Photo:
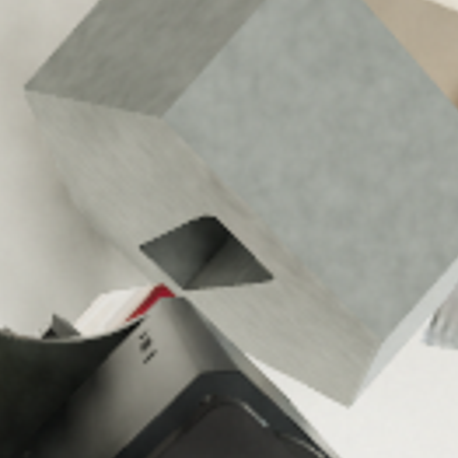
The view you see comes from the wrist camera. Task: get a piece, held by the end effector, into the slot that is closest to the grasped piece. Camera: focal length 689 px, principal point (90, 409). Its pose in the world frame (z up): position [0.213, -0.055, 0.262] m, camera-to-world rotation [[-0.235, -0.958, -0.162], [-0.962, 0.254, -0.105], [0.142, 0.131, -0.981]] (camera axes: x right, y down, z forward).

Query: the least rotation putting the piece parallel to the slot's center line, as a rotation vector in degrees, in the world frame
[-1, 0, 1]
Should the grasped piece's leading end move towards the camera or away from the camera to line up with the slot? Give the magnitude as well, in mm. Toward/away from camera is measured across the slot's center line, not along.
Unclear from this view: probably between 3.0 mm towards and 14.0 mm away. A closer look or another angle would help.
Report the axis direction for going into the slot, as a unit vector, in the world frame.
[0.57, -0.83, 0.00]
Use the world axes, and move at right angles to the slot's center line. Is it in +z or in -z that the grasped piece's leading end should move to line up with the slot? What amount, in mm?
Unclear from this view: probably between 13.0 mm -z and 1.0 mm +z. I'd look again from closer, or from another side.
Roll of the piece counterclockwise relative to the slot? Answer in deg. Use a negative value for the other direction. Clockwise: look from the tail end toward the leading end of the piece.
-1
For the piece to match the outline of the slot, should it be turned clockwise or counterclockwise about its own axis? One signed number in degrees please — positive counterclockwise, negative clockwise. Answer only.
1
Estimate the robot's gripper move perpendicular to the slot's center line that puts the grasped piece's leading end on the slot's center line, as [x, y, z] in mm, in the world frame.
[-1.2, -0.9, -4.3]
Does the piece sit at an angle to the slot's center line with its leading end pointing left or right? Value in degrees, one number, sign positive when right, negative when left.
0
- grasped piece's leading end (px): (149, 307)
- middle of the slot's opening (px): (194, 260)
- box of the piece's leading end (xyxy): [103, 279, 215, 331]
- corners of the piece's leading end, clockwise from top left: (103, 291), (162, 279), (215, 331), (140, 326)
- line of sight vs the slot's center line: 76 deg
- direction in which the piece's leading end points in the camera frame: [0.67, -0.75, 0.01]
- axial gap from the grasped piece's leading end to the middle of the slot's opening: 19.3 mm
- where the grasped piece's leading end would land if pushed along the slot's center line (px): (195, 255)
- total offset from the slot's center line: 4.6 mm
